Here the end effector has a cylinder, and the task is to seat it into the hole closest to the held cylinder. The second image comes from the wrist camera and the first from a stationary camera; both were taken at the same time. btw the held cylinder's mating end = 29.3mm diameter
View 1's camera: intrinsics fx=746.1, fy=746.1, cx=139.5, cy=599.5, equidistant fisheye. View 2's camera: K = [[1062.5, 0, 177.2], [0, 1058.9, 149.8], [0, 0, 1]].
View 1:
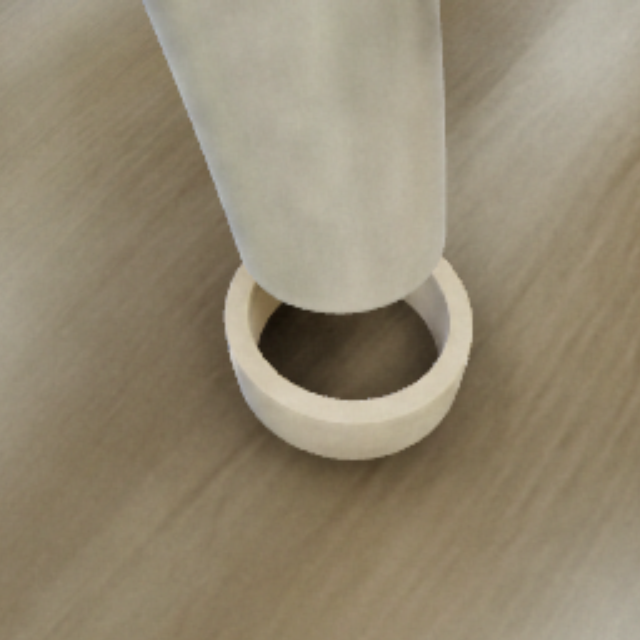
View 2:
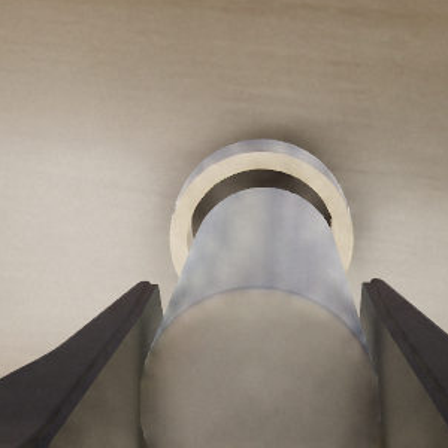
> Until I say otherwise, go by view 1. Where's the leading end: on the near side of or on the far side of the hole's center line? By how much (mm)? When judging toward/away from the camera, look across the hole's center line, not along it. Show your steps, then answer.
View 1: leading end at [341, 233], hole at [348, 310]
View 2: leading end at [264, 257], hole at [261, 240]
Let g be the gap along the axis, d the offset away from view 1's camera, and s the offset to the right in view 1
s ≈ -1.2 mm
In view 1 it looks 11.0 mm out along the axis: 0.56 g + 0.83 d + 0.01 s = 11.0
In view 2 it looks 0.6 mm across the axis (right is positive): 0.89 d + 0.45 s = 0.6
Solving: g = 17.8 mm, d = 1.3 mm
=> Far side, 1.3 mm
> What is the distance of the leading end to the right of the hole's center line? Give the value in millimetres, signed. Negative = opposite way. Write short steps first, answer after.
Leading end at [341, 233], hole at [348, 310]
Gap along the axis ≈ 17.7 mm
Pushed straight in, it lands at [341, 303]
Its miss has a component of 7.5 px left
Scale that way ≈ 6.21 px/mm
Offset = 7.5 / 6.21 = 1.2 mm
=> -1.2
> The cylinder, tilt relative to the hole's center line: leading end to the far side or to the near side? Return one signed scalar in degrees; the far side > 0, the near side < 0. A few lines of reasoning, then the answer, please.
If it were straight, the cylinder would be seen about 40° from end-on
It's seen about 42° from end-on
Its rear end leans 42 - 40 = 2° to the far side, so its leading end points to the near side
=> -2
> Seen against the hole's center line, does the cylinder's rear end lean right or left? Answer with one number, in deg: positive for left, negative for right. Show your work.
Leading end at [341, 233]
30 mm back along its center line: [311, 65]
If it were straight, that would be at [335, 69]
The difference has a component of 24.2 px left
At about 9.12 px/mm, that's 24.2 / 9.12 = 2.7 mm
Its rear end leans asin(2.7 / 30) = 5° that way, so its leading end points right
=> +5
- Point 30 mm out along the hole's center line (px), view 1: [349, 182]
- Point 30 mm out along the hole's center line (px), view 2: [261, 284]
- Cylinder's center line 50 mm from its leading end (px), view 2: [263, 323]
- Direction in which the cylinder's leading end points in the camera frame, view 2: [0.09, -0.11, 0.99]
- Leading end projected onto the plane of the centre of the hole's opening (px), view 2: [263, 233]
